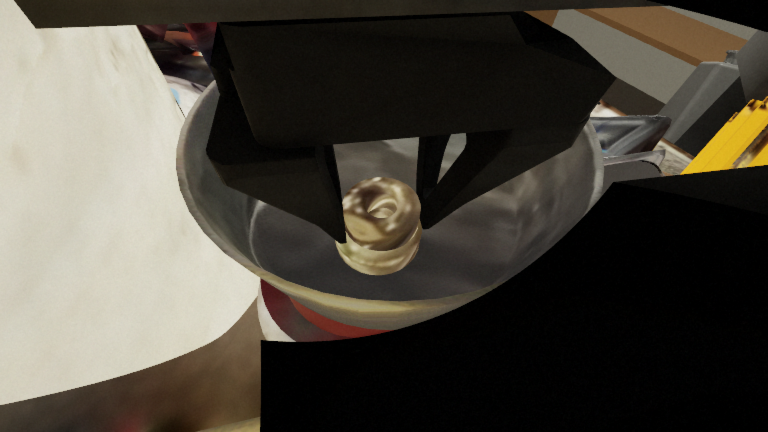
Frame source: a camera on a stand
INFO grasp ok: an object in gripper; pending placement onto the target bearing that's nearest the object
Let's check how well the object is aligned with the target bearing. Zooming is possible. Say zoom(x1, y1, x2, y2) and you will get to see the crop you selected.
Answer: zoom(340, 150, 500, 310)
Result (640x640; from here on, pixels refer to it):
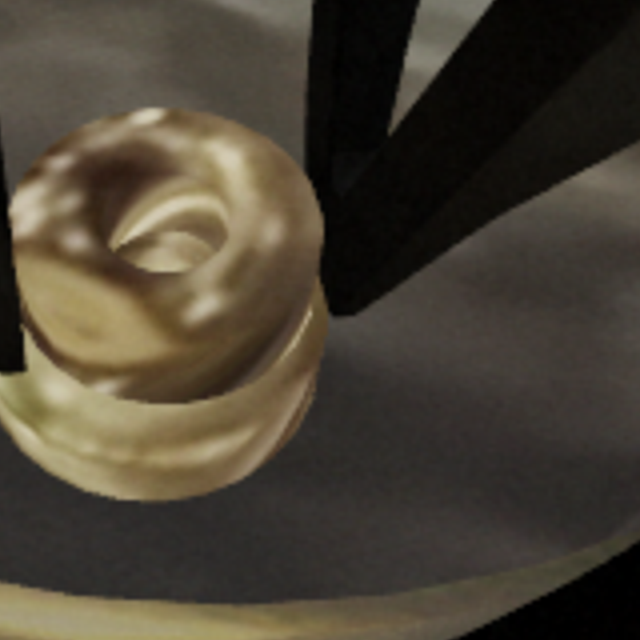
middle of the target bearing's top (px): [151, 300]
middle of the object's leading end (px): [164, 277]
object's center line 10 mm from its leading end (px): [166, 220]
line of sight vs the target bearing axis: 34 degrees
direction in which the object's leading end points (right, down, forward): [-0.02, 0.62, 0.78]
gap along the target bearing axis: 0.9 mm
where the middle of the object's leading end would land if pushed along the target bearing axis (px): [164, 282]

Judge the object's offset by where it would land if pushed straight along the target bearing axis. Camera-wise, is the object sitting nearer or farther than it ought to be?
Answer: farther

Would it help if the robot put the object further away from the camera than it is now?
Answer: No
